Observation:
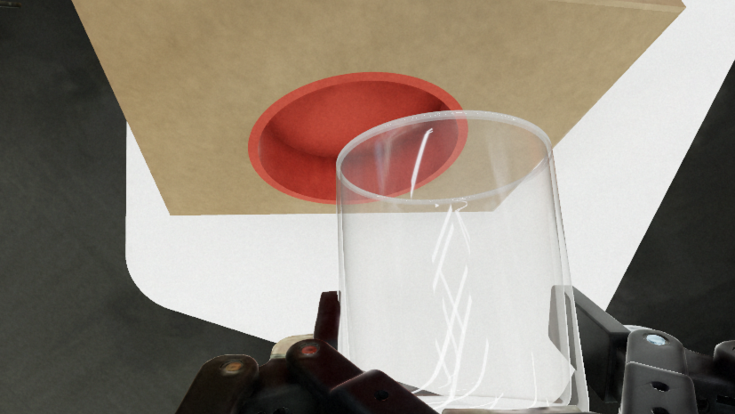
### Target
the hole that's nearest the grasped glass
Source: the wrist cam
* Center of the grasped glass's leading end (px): (439, 164)
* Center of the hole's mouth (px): (359, 152)
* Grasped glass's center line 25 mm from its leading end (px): (444, 225)
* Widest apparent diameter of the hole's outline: 201 px
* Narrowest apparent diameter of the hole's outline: 118 px
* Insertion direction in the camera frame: [-0.10, -0.88, 0.47]
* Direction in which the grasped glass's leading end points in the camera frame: [-0.01, -0.94, 0.33]
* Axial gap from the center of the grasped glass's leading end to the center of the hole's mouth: 13.6 mm
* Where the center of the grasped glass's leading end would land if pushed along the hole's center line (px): (432, 137)
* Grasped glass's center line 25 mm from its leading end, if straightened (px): (452, 221)
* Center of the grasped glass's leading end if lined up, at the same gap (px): (362, 180)
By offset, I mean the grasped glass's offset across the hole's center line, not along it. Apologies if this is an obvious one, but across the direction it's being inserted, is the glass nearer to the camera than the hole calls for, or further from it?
nearer
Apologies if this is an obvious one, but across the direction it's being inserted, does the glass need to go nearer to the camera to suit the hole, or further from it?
further
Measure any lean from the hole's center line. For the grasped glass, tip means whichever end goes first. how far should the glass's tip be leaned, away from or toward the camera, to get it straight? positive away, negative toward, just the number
+8°
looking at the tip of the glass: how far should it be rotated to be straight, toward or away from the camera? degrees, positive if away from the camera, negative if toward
+8°
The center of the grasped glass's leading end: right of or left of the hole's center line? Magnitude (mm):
31.0 mm right
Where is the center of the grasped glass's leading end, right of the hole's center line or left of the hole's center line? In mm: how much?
31.0 mm right
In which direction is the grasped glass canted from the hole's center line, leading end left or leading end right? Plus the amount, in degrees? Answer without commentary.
7° right
